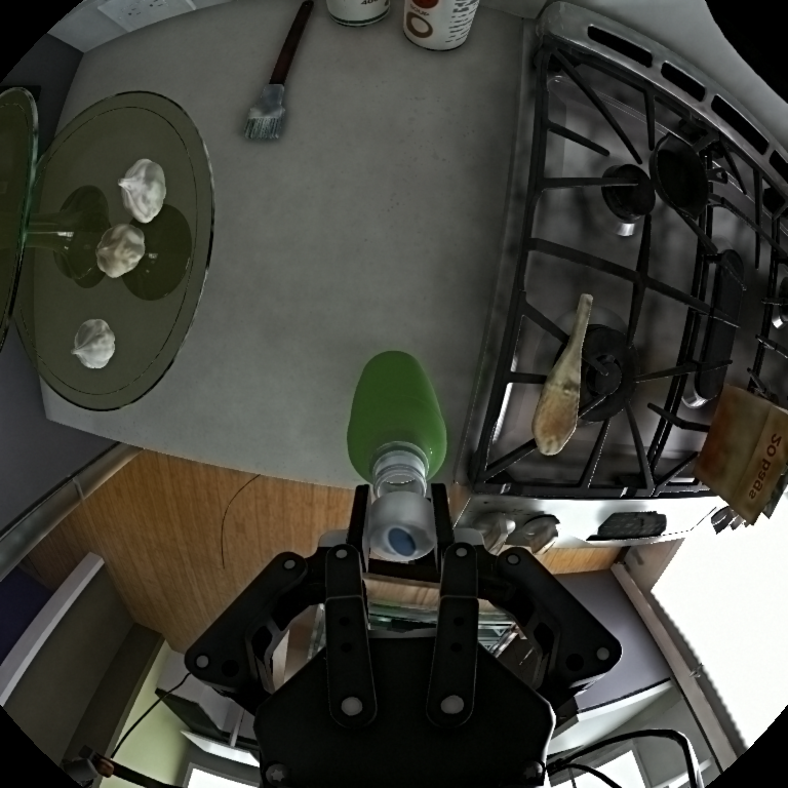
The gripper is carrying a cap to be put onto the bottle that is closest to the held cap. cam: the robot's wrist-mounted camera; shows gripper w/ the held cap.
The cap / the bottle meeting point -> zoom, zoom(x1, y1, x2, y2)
zoom(350, 430, 480, 560)
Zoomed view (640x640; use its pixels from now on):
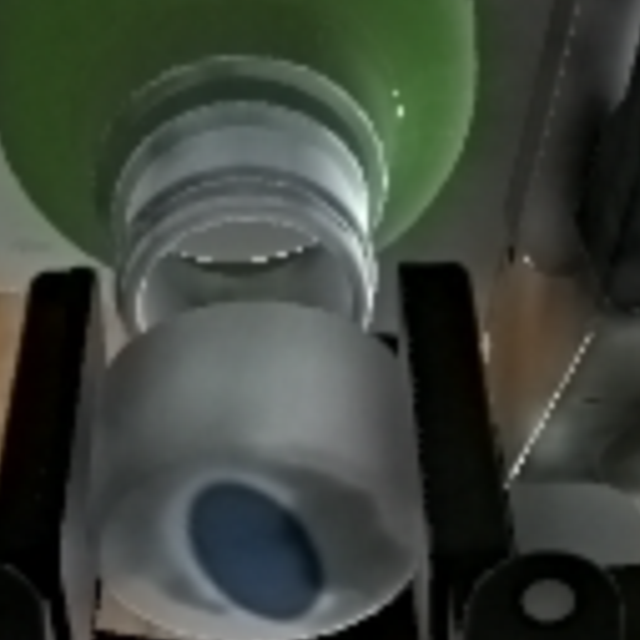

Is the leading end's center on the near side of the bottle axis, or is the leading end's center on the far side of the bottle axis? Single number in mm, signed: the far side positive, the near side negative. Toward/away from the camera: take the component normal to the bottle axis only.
-0.7

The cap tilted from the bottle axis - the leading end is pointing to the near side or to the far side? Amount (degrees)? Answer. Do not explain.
Near side, 8°

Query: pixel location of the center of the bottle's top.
[246, 311]

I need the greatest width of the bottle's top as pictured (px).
251 px

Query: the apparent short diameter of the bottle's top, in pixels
202 px

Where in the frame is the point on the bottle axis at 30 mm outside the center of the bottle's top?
[254, 501]

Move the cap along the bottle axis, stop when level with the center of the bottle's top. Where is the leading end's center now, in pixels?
[249, 305]

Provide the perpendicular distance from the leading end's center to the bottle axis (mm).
0.8 mm
